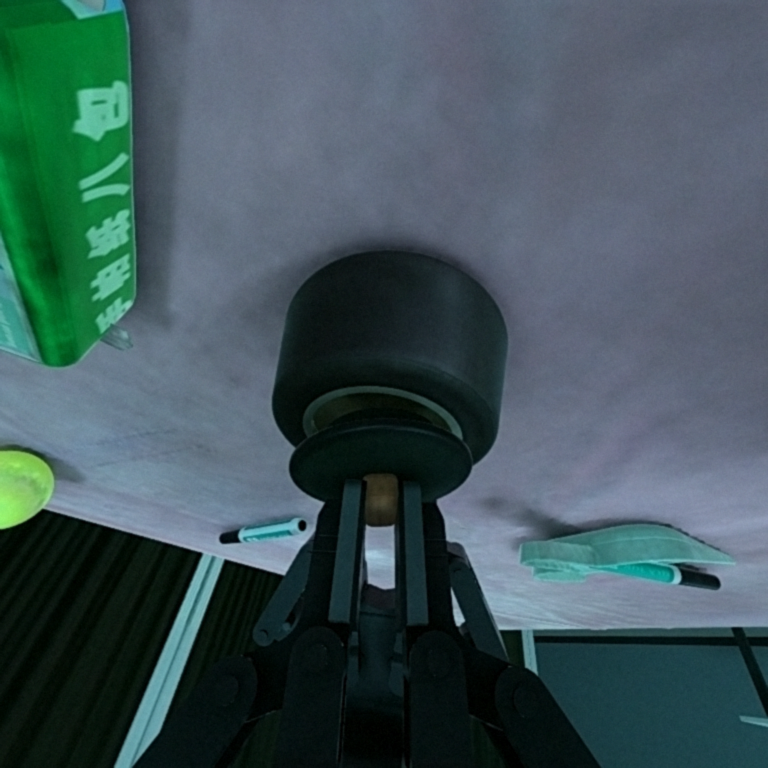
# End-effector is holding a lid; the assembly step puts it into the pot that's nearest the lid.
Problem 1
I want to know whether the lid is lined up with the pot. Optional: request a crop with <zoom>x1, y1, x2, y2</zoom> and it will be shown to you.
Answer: <zoom>230, 310, 520, 600</zoom>
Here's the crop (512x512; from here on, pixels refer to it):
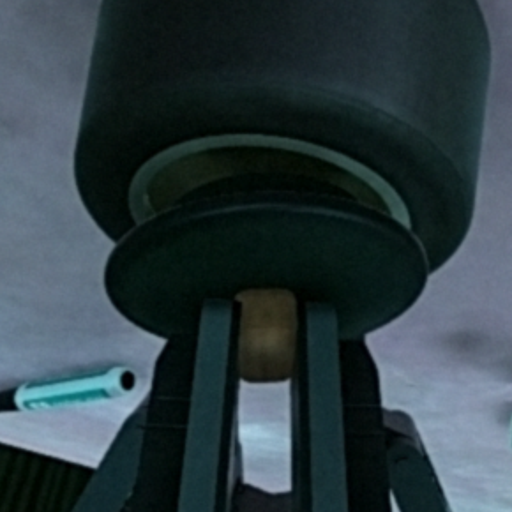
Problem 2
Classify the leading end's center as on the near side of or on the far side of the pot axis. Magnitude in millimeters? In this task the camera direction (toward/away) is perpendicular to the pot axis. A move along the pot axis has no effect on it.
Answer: near side, 6.1 mm
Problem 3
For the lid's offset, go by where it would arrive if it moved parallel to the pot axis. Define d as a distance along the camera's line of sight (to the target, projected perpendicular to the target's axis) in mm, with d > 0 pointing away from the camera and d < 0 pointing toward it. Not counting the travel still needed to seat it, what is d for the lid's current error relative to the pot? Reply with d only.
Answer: -6.1
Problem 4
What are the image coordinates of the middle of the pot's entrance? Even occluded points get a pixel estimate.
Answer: [266, 225]
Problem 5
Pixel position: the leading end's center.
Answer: [265, 232]
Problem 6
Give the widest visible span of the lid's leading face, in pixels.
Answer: 208 px
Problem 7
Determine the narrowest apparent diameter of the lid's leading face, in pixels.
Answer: 109 px
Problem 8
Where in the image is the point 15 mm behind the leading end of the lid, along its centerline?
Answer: [267, 301]
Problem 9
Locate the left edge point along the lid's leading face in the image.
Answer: [160, 230]
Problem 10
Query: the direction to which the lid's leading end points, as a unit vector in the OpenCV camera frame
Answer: [-0.03, -0.77, 0.64]
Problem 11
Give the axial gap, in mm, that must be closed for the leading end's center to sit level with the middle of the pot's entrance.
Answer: 5.5 mm
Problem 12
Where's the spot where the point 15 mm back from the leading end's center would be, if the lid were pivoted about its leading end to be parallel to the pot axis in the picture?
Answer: [255, 301]
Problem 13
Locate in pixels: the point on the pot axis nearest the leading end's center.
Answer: [263, 247]
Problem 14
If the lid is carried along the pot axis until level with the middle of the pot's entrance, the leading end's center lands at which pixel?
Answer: [268, 209]
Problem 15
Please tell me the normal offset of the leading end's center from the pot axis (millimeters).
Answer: 6.1 mm
